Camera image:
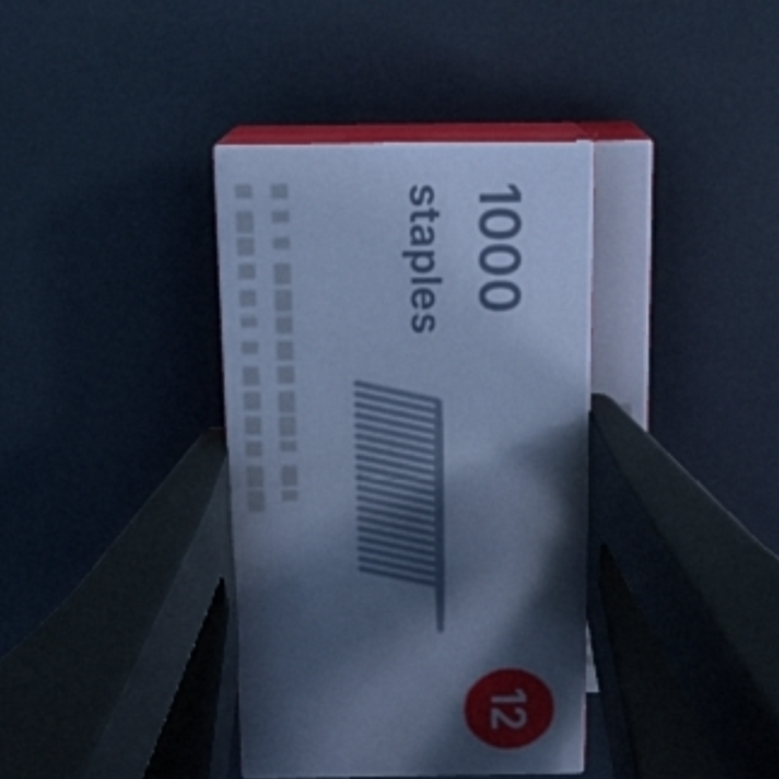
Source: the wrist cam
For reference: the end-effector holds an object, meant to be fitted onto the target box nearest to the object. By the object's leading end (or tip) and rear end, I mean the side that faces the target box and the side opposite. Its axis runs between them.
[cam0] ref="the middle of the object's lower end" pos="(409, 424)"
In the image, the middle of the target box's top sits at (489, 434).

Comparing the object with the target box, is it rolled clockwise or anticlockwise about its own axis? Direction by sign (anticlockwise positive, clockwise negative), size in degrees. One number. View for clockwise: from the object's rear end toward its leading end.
-1
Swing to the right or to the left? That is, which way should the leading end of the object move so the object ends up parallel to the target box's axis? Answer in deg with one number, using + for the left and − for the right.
-1
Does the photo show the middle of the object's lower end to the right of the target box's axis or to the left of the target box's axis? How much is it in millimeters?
Left, 9.0 mm
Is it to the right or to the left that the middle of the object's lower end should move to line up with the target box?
Right
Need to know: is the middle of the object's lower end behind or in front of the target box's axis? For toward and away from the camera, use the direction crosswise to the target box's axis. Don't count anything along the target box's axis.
In front
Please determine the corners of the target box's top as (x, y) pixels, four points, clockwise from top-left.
(315, 142), (657, 135), (646, 698), (339, 702)
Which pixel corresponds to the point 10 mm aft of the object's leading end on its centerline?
(409, 464)
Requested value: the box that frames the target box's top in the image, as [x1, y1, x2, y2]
[315, 135, 657, 702]
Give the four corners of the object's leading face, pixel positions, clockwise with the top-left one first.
(234, 125), (575, 121), (567, 694), (258, 699)
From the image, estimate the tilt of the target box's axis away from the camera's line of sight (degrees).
25 degrees
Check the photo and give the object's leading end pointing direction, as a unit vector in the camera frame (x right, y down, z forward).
[-0.01, -0.17, 0.99]
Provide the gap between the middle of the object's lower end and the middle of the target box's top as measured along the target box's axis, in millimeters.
2.4 mm
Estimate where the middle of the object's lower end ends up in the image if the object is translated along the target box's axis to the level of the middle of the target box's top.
(409, 415)
